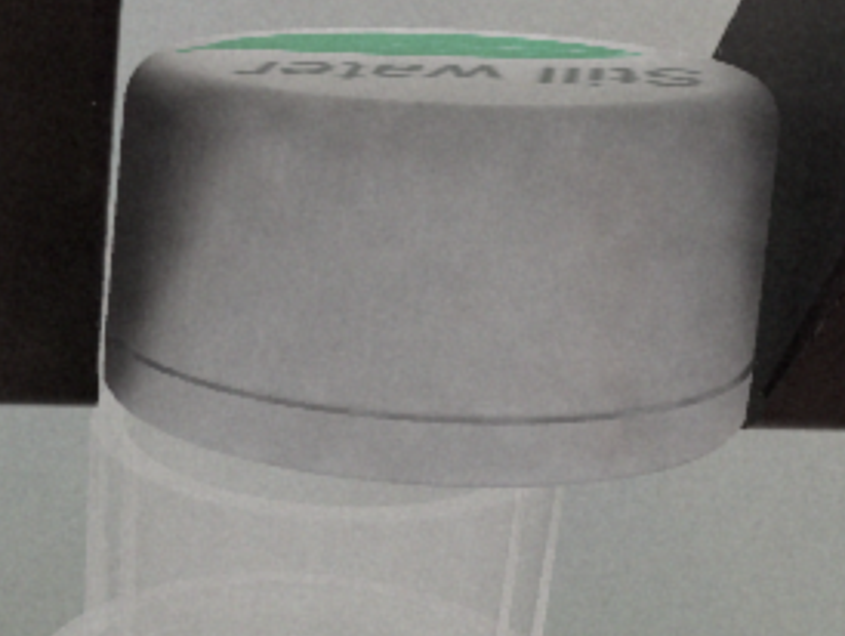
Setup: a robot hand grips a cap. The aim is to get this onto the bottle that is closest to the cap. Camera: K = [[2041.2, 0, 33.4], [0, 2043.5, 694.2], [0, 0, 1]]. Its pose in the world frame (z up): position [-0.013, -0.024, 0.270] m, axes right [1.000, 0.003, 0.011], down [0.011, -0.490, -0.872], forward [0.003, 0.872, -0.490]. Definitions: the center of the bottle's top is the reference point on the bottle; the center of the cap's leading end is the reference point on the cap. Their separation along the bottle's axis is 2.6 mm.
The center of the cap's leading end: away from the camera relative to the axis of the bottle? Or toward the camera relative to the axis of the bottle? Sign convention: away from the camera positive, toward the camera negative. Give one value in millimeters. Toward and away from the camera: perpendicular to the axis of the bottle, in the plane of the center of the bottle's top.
-1.1
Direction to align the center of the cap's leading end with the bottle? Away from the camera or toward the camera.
away
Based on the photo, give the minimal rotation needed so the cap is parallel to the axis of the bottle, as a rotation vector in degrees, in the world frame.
[5, 0, 0]
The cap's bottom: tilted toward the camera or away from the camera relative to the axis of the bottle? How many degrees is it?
toward, 5 deg
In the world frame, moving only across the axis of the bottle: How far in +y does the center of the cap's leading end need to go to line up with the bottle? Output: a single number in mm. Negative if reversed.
1.8
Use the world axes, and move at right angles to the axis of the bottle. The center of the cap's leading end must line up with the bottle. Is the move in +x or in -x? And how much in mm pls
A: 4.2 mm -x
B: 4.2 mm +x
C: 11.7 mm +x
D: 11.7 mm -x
A
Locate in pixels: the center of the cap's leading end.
(416, 388)
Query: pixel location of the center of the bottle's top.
(327, 420)
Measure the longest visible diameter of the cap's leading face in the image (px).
639 px
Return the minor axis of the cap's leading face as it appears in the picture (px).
174 px
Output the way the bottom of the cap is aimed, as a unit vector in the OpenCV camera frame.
[-0.02, 0.91, 0.42]
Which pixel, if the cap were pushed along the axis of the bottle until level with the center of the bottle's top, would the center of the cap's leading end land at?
(411, 434)
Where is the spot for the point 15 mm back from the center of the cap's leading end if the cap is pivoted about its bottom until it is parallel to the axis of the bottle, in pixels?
(448, 95)
